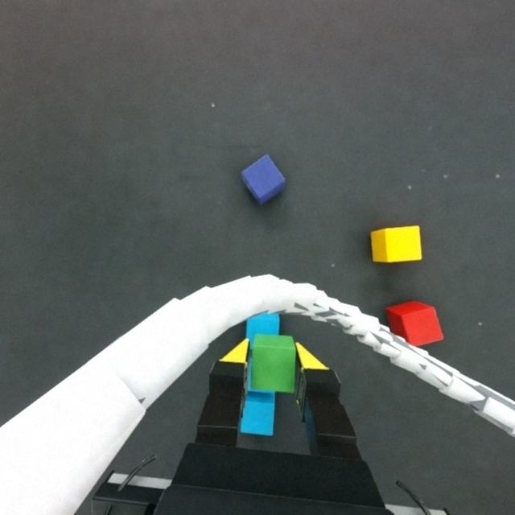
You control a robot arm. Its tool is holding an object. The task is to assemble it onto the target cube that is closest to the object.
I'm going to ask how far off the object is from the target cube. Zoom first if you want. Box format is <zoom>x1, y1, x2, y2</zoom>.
<zoom>230, 290, 330, 390</zoom>
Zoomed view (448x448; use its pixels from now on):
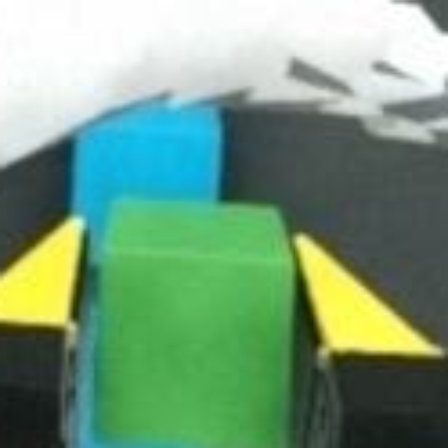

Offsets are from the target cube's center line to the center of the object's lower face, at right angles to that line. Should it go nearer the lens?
Yes

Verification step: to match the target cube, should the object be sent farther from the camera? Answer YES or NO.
NO

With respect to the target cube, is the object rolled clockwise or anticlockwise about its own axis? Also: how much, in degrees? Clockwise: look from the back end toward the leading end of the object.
anticlockwise, 1°

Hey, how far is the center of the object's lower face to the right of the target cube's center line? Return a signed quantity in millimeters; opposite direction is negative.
10

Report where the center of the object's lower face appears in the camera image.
(191, 284)

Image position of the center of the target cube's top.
(144, 199)

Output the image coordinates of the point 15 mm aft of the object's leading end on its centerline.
(192, 316)

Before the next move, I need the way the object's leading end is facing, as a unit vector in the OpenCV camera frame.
[0.06, 0.06, 1.00]

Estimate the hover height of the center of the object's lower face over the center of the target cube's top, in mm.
27 mm

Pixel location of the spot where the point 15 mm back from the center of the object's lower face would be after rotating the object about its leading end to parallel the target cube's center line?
(192, 322)

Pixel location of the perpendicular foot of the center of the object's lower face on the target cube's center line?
(138, 248)

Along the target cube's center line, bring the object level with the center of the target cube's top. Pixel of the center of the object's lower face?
(190, 230)
